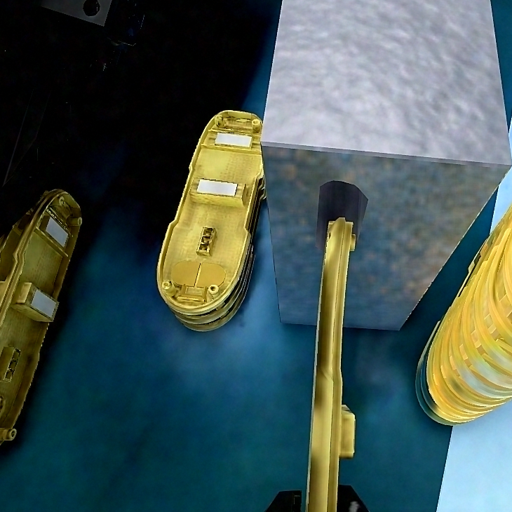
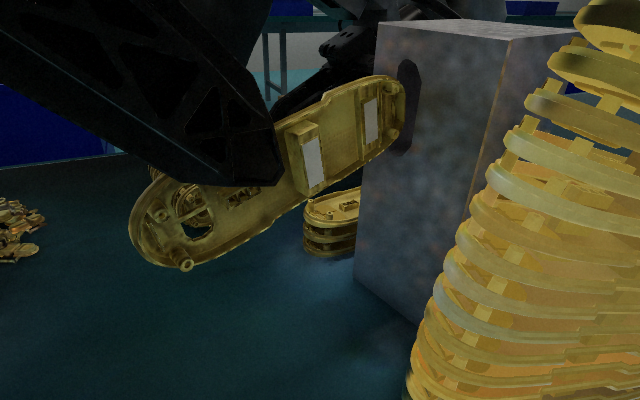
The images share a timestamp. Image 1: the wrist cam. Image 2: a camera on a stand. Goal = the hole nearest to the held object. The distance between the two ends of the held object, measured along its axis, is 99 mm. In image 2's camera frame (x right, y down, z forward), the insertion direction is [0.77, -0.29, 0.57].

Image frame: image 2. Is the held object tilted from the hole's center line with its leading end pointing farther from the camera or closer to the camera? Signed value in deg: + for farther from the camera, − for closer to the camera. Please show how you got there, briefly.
If it were straight, the held object would be seen about 40° from end-on
It's seen about 45° from end-on
Its tail end leans 45 - 40 = 5° farther from the camera, so its leading end points closer to the camera
So: -5
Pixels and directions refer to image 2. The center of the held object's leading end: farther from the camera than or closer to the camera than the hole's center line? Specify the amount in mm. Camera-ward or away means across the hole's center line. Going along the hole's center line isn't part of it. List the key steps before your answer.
Image 2: leading end at [401, 104], hole at [404, 111]
Image 1: leading end at [339, 222], hole at [339, 221]
Let g be the gap along the axis, d the offset away from image 2's camera, and s the offset downward in image 2
s ≈ -2.9 mm
In image 2 it looks 0.3 mm out along the axis: 0.64 g + 0.77 d + 0.01 s = 0.3
In image 1 it looks 0.0 mm across the axis (right is positive): -0.93 d + 0.37 s = 0.0
Solving: g = 1.9 mm, d = -1.2 mm
So: 1.2 mm closer
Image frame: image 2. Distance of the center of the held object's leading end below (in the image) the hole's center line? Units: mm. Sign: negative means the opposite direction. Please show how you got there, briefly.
Leading end at [401, 104], hole at [404, 111]
Gap along the axis ≈ 2.0 mm
Pushed straight in, it lands at [405, 103]
Its miss has a component of 8.0 px up in the image
Scale that way ≈ 2.74 px/mm
Offset = 8.0 / 2.74 = 2.9 mm
So: -2.9
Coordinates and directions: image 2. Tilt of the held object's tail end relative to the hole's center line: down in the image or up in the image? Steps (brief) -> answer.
Leading end at [401, 104]
50 mm back along its center line: [295, 163]
If it were straight, that would be at [290, 130]
The difference has a component of 33.7 px down in the image
At about 3.4 px/mm, that's 33.7 / 3.4 = 9.9 mm
Its tail end leans asin(9.9 / 50) = 11° that way, so its leading end points up in the image
So: Down
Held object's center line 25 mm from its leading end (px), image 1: [334, 328]
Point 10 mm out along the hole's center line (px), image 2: [386, 116]
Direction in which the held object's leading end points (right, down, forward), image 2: [0.75, -0.48, 0.46]
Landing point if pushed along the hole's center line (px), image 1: [340, 215]
